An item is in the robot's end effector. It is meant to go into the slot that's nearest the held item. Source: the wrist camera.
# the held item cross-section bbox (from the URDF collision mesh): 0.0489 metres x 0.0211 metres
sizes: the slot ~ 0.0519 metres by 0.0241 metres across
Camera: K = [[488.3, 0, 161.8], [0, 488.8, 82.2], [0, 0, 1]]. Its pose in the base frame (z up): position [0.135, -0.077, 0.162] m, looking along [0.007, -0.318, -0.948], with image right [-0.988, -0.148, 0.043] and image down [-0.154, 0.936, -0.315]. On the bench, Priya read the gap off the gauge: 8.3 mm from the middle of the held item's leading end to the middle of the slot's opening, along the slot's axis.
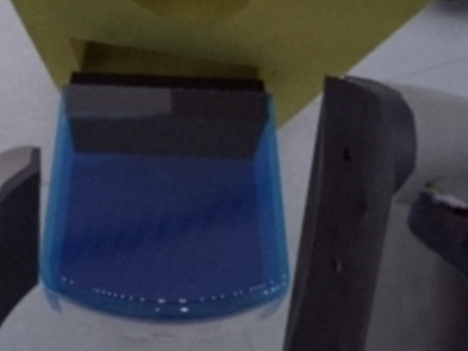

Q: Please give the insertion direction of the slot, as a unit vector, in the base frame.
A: [0.00, -1.00, 0.00]

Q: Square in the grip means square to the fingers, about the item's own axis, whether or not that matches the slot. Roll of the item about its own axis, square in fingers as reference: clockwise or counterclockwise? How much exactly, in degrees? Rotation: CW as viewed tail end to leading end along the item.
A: 0.3° counterclockwise

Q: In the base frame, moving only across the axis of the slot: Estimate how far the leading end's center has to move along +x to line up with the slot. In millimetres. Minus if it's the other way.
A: -0.1

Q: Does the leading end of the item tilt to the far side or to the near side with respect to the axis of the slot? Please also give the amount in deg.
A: 23.7° to the far side

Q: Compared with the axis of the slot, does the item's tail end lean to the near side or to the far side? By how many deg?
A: 23.7° to the near side

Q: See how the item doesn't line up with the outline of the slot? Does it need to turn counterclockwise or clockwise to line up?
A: clockwise

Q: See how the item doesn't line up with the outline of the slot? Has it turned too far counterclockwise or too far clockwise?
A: counterclockwise

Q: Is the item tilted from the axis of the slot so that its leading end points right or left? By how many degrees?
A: 5.9° left

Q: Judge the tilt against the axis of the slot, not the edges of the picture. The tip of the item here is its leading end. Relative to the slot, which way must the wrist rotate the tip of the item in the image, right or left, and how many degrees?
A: Right, 5.9 degrees

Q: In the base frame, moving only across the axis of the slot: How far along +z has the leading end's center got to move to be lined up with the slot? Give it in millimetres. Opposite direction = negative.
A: -3.2

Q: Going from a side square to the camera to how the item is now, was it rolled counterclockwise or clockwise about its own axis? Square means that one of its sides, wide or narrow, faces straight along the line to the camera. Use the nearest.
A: Clockwise

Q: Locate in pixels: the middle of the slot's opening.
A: (170, 70)

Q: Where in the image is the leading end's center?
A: (166, 96)

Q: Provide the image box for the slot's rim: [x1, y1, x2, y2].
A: [68, 37, 278, 98]

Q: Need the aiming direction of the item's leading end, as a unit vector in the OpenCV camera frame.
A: [0.02, -0.74, 0.67]

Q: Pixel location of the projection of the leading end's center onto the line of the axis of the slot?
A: (166, 100)

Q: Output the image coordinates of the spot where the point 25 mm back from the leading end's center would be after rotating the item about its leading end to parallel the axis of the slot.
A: (151, 195)

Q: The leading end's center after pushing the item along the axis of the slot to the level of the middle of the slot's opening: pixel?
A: (170, 66)
